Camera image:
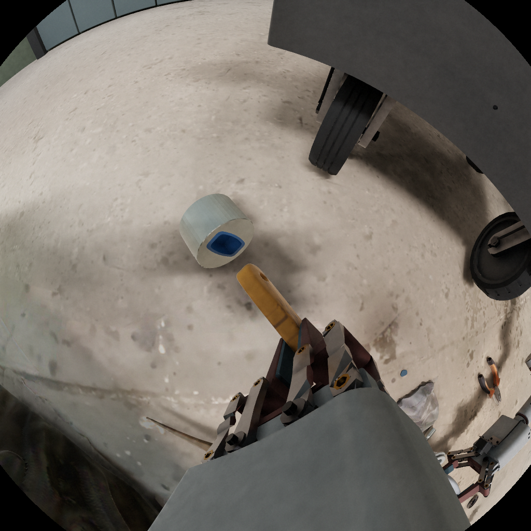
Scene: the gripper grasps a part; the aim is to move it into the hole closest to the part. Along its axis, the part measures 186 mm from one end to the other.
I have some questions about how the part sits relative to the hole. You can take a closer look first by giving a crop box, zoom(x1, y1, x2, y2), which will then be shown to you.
zoom(180, 230, 320, 370)
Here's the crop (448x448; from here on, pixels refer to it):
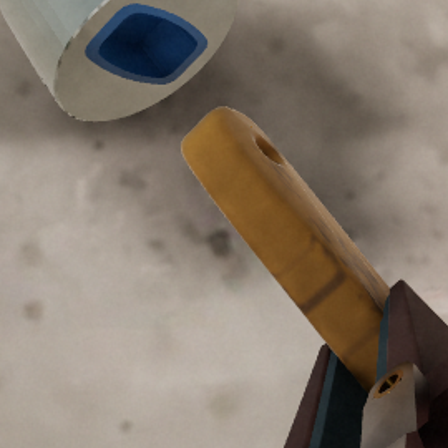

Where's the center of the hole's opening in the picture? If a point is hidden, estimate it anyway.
(150, 47)

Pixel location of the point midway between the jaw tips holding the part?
(387, 347)

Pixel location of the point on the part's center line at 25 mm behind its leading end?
(264, 193)

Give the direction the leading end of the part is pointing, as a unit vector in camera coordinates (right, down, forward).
[-0.58, -0.70, 0.42]

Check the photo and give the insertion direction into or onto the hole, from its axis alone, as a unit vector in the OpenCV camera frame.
[-0.60, -0.71, 0.37]

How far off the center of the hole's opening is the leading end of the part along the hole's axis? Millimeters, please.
32 mm

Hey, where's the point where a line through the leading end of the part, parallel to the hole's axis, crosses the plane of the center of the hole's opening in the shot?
(150, 47)

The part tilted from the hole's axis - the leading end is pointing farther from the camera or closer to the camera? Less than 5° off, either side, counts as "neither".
neither

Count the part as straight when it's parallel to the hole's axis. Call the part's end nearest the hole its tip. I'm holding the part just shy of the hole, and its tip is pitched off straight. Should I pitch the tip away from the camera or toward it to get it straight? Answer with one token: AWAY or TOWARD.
TOWARD
